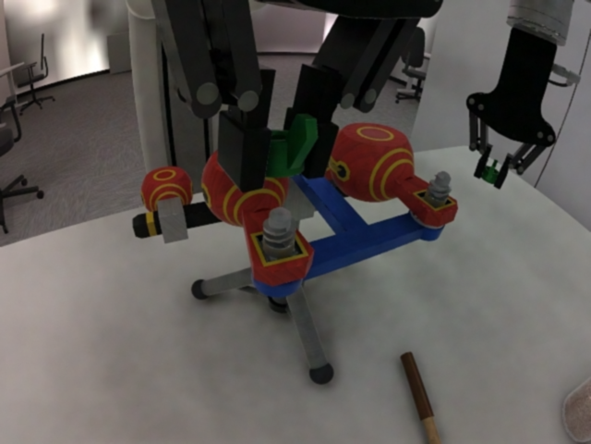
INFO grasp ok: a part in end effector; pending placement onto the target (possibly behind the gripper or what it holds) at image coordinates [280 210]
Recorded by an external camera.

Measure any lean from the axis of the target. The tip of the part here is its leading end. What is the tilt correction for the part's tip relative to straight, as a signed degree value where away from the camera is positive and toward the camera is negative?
+11.1°

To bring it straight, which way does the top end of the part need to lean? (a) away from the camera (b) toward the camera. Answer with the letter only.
b

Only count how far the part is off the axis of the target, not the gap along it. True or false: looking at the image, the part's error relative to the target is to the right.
False

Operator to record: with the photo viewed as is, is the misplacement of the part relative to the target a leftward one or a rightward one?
Leftward

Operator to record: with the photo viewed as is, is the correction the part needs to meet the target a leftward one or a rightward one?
Rightward

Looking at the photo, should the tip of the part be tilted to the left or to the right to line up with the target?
To the left.

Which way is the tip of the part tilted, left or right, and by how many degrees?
Right, 2.6 degrees

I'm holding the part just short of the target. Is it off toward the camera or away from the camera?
It's off away from the camera.
